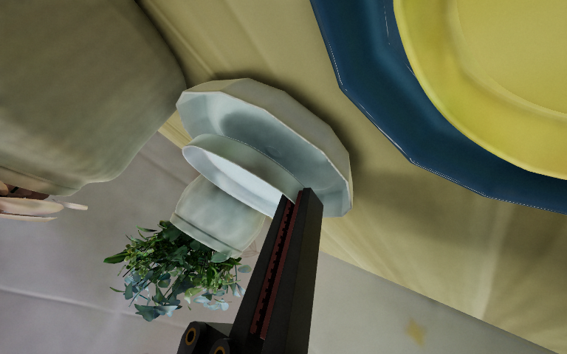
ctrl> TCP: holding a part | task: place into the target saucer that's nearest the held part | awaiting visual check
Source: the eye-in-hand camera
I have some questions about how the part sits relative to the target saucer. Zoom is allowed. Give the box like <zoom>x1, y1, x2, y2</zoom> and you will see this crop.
<zoom>50, 0, 380, 330</zoom>
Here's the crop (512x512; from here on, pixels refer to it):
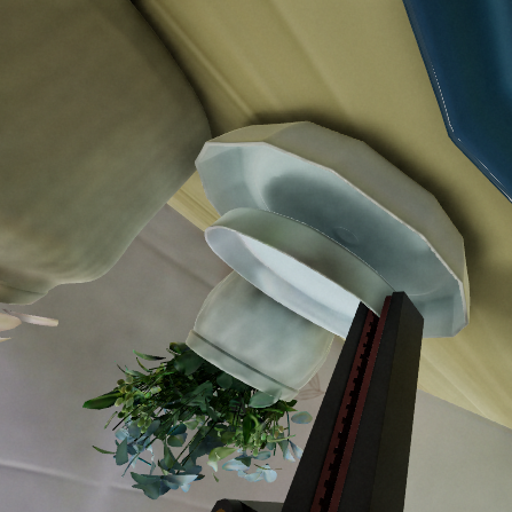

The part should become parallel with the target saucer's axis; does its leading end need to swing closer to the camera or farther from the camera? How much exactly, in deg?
0 degrees

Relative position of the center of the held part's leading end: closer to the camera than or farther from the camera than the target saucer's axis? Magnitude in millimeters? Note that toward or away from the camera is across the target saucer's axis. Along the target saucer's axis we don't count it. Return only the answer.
11.9 mm farther

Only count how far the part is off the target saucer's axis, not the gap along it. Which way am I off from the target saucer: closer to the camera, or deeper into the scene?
Deeper into the scene.

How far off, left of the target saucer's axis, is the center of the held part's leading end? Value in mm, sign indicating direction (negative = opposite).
0.5

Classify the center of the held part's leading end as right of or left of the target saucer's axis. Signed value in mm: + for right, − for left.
-0.5

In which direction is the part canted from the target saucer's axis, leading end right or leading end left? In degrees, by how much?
1 degree left

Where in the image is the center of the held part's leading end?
(320, 273)

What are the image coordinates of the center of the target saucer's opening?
(326, 265)

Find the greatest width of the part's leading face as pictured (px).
203

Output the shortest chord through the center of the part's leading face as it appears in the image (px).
60

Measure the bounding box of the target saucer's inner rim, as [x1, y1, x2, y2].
[198, 145, 465, 337]

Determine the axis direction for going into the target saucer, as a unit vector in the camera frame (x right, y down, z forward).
[0.47, -0.80, 0.36]

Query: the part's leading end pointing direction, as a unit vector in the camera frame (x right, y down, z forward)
[0.46, -0.81, 0.35]

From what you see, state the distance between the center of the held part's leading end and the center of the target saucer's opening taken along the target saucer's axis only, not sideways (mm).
1.6

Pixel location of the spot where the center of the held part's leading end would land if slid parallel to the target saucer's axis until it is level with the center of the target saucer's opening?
(322, 271)

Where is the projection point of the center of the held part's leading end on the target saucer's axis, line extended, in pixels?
(325, 268)

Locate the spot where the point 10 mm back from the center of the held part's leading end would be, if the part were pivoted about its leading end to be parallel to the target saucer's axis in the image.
(310, 289)
